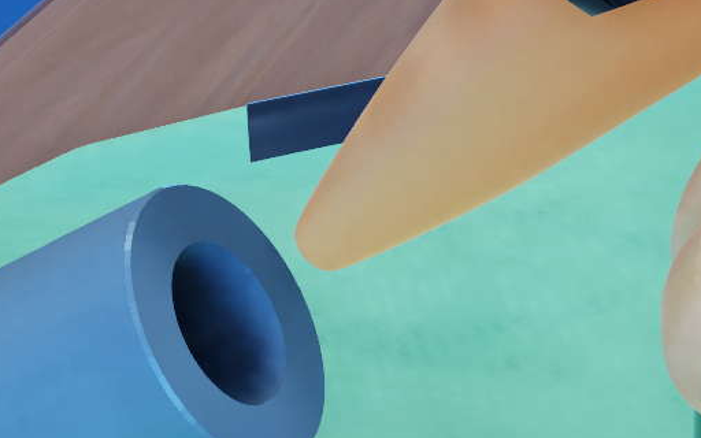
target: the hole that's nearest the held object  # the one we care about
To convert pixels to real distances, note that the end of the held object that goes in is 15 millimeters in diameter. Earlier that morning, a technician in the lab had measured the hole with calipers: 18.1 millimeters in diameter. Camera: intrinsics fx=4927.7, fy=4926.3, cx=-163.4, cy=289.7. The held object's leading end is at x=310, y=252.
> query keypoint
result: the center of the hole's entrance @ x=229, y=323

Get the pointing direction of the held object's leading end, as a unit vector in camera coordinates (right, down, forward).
[-0.59, 0.55, 0.59]

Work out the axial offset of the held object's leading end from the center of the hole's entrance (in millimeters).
11.4

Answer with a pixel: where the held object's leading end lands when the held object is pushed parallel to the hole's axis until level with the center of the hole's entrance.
x=224, y=293

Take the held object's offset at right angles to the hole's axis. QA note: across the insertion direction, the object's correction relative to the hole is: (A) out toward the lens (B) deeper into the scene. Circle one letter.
A

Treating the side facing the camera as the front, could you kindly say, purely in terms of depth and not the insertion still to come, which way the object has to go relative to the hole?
Toward the front

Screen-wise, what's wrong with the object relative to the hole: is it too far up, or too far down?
It's too far up on the screen.

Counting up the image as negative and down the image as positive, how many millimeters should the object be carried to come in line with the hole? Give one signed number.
+2.9 mm

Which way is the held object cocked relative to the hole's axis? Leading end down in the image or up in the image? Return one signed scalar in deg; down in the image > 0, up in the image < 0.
13

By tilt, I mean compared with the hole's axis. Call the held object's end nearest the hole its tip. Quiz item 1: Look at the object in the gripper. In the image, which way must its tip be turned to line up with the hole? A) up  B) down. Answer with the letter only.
A

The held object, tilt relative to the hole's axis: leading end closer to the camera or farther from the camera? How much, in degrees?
1° farther

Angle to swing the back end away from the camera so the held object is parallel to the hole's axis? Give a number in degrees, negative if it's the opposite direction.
1

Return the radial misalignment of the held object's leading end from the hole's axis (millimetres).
3.4
